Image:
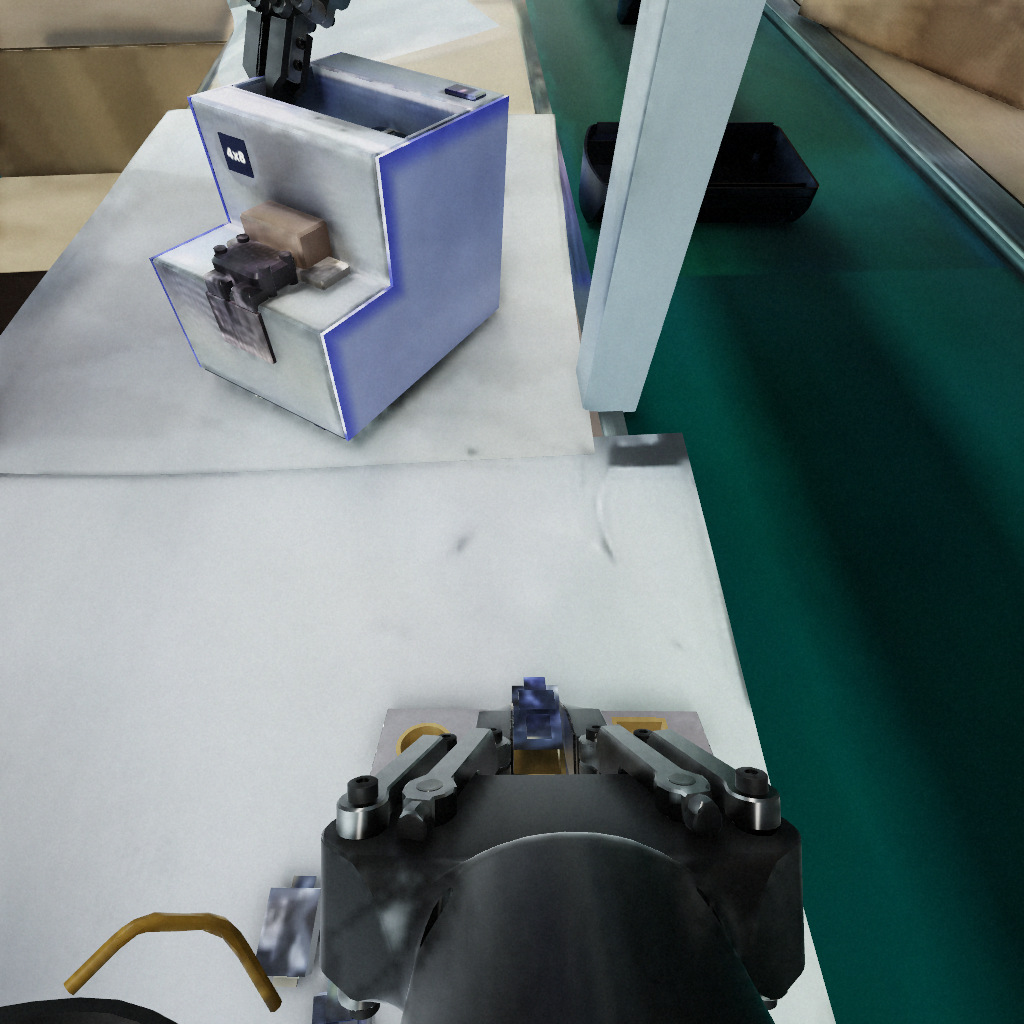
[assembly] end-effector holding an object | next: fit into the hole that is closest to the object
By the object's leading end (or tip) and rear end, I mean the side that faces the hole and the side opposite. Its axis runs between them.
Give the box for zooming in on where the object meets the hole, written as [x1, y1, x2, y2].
[470, 670, 600, 800]
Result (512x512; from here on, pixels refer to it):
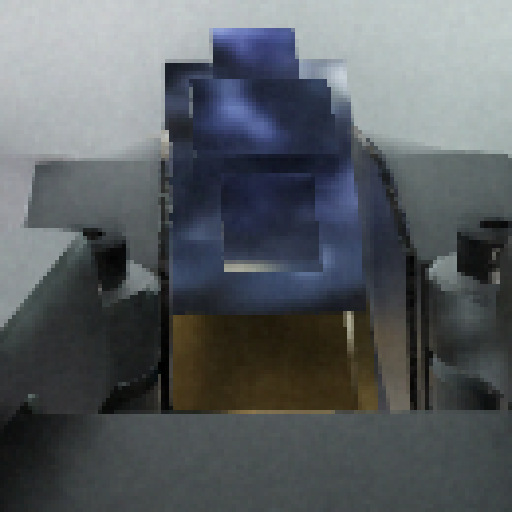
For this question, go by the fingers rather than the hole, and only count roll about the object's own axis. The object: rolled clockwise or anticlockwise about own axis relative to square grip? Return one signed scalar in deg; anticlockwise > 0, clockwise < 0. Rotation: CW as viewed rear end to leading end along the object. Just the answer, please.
+0.7
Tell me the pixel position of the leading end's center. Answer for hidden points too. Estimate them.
[259, 216]
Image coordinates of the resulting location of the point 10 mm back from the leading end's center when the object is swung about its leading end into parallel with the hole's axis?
[262, 142]
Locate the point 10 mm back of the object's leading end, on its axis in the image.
[262, 136]
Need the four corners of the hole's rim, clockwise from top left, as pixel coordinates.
[163, 198], [342, 200], [360, 410], [160, 408]
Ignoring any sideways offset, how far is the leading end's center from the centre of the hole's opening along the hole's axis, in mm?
14.4 mm
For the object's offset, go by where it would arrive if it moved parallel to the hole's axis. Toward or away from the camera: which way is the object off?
Toward the camera
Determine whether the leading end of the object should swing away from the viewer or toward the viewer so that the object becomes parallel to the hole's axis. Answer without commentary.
Away
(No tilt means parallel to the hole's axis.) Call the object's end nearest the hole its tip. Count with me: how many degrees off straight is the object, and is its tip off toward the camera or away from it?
4.8 degrees, toward the camera.
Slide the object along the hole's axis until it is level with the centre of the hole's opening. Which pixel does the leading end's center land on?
[256, 317]
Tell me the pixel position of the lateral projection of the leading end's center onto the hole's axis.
[259, 198]
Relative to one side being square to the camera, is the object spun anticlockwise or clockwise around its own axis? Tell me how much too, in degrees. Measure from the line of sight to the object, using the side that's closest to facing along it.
4.6° anticlockwise
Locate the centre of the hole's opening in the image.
[256, 298]
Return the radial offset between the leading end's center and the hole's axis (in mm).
2.4
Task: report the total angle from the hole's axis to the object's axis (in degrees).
4.8
